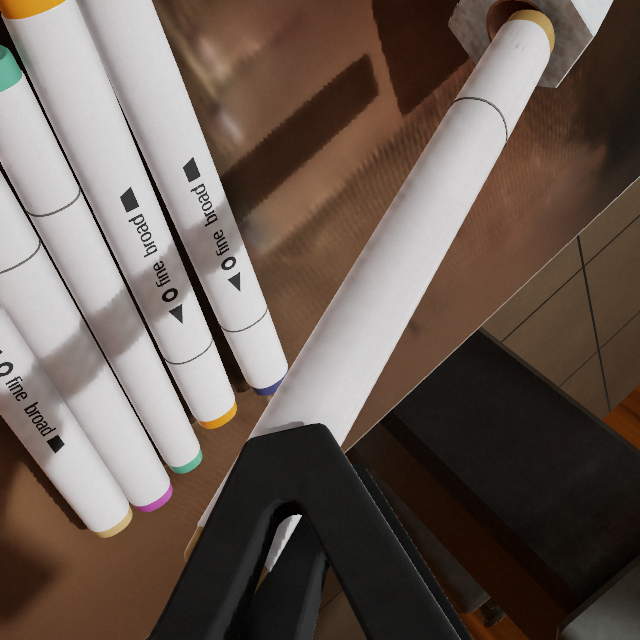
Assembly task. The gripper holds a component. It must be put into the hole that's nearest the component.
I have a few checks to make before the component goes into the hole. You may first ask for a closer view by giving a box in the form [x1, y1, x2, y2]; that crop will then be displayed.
[390, 0, 640, 250]
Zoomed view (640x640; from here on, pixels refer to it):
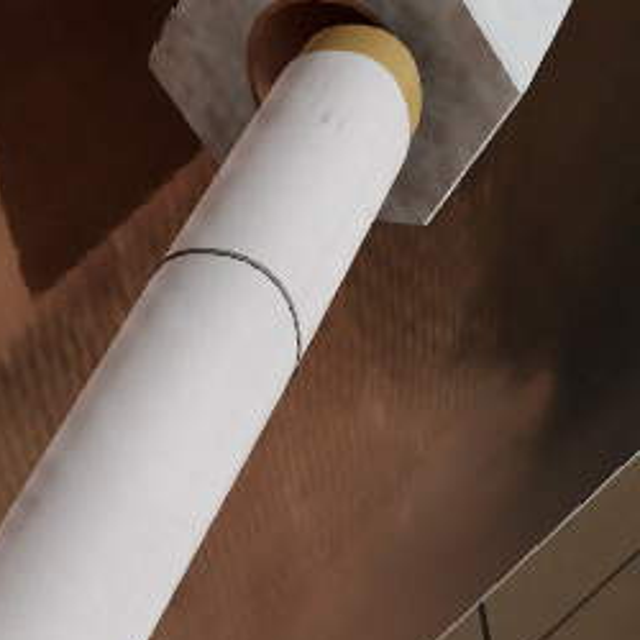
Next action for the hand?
Shift the component 3.5 mm left and 5.5 mm to the far side. Then slide it straight in.
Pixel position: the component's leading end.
(361, 85)
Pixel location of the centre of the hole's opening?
(325, 78)
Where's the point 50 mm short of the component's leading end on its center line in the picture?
(163, 427)
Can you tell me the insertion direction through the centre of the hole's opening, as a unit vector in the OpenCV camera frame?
[0.47, -0.77, 0.44]
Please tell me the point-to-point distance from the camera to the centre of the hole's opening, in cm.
22.1 cm
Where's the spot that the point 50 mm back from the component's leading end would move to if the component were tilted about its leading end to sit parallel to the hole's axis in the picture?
(163, 433)
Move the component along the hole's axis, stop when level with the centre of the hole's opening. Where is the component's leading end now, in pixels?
(378, 55)
